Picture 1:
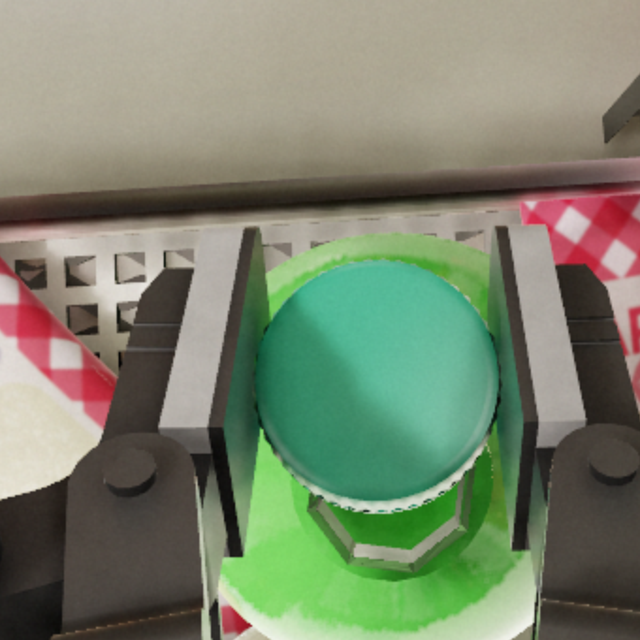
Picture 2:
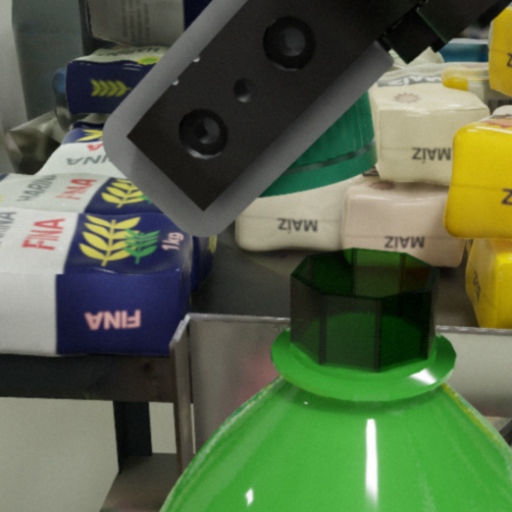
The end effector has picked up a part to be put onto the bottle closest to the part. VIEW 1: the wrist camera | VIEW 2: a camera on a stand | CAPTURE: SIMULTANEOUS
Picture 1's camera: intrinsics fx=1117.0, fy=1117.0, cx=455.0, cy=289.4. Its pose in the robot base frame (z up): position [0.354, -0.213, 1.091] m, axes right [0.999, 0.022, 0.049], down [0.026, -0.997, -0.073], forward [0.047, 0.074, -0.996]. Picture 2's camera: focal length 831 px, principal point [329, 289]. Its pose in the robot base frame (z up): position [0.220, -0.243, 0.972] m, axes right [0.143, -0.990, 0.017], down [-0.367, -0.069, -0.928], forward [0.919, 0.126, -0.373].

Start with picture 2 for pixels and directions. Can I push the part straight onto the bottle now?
No. Swing the part's rear end 9° to the right, pivoting on its leading end. Move the part 0.014 m to the right. Then guide it straight on.
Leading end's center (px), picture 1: [379, 395]
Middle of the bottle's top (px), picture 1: [392, 488]
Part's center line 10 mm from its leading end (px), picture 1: [378, 384]
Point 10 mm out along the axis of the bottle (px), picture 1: [391, 495]
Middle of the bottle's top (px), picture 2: [366, 271]
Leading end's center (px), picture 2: [283, 172]
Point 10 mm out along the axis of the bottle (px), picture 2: [368, 216]
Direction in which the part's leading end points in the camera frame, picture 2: [0.14, 0.93, 0.35]
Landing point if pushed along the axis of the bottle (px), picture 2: [283, 270]
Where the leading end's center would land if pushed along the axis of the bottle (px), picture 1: [381, 393]
